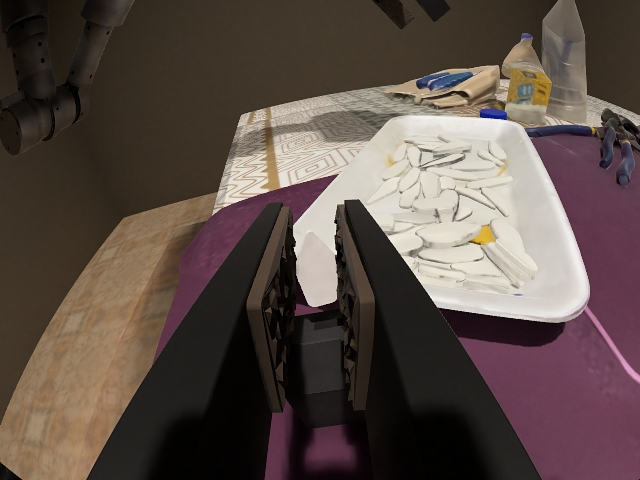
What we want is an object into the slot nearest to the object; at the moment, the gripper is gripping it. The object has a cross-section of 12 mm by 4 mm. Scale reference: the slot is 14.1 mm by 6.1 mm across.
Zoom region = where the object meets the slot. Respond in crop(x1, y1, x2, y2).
crop(250, 170, 430, 350)
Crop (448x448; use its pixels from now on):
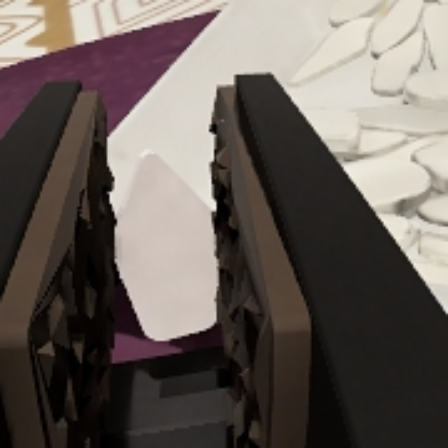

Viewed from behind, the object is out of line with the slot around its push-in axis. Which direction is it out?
Counterclockwise

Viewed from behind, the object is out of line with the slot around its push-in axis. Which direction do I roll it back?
Clockwise

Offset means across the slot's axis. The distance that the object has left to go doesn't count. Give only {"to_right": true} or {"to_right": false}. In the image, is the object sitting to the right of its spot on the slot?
{"to_right": false}

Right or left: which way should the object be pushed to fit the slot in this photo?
It should be pushed to the right.

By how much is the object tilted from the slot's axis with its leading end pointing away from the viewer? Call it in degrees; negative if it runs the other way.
1

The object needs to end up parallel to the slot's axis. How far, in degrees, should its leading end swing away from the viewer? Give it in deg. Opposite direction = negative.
-1

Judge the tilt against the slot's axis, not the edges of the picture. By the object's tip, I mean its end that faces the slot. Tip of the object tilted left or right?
Left

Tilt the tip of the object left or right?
Right

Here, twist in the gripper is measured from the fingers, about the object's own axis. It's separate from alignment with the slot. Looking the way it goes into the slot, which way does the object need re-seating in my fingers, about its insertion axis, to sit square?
Clockwise

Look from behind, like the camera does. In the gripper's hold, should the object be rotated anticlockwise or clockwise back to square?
It should be rotated clockwise by 9 degrees.
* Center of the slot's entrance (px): [218, 378]
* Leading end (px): [180, 331]
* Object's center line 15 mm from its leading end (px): [159, 206]
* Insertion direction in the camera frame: [0.19, 0.98, 0.11]
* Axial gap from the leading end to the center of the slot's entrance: 6.9 mm
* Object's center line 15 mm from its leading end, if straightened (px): [155, 206]
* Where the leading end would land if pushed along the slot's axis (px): [191, 384]
